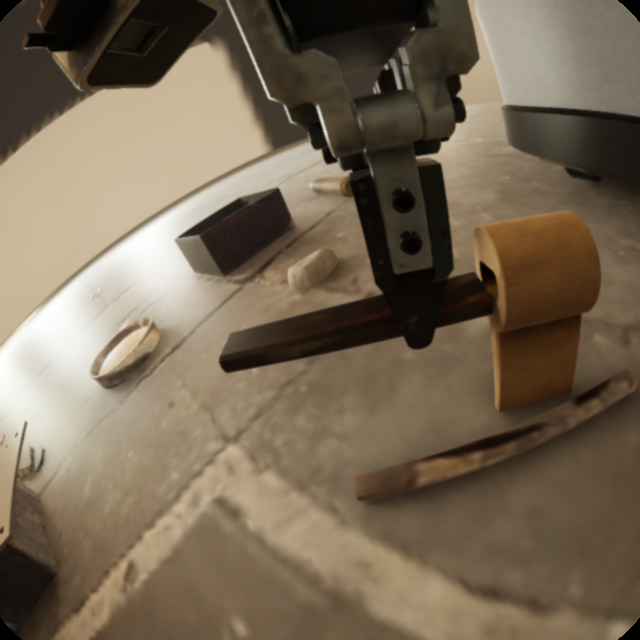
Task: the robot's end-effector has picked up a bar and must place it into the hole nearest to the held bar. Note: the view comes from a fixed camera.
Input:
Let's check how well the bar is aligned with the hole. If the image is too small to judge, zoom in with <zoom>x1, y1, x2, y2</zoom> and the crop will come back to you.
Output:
<zoom>270, 160, 580, 470</zoom>
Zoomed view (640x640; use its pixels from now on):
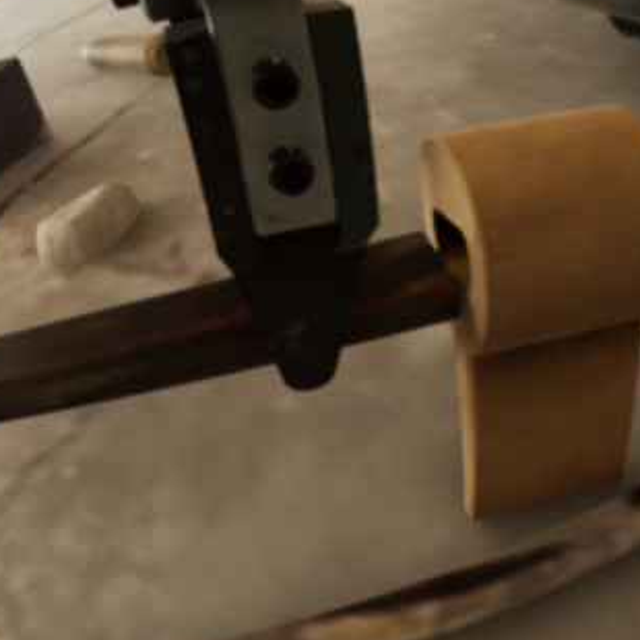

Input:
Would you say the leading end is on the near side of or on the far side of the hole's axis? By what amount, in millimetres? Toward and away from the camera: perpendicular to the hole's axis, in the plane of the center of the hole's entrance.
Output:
far side, 3 mm

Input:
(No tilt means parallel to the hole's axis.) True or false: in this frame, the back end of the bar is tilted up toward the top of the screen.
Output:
False

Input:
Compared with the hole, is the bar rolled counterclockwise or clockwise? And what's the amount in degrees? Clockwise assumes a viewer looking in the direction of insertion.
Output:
clockwise, 15°

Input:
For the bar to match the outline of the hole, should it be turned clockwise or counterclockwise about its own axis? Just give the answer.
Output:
counterclockwise

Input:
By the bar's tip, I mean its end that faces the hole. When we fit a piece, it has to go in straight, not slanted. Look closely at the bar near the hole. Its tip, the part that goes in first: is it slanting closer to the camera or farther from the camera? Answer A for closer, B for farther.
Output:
B

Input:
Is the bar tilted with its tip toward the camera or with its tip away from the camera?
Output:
It's tilted 5° with its tip away from the camera.
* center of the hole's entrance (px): (450, 246)
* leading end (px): (439, 272)
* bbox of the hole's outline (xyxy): [432, 207, 471, 290]
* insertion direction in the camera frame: [0.92, -0.19, -0.33]
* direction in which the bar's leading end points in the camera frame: [0.94, -0.23, -0.26]
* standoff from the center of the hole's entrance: 2 mm
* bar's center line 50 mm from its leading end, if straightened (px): (163, 329)
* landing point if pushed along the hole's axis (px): (451, 269)
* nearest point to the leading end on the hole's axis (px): (438, 249)
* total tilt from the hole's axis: 5°
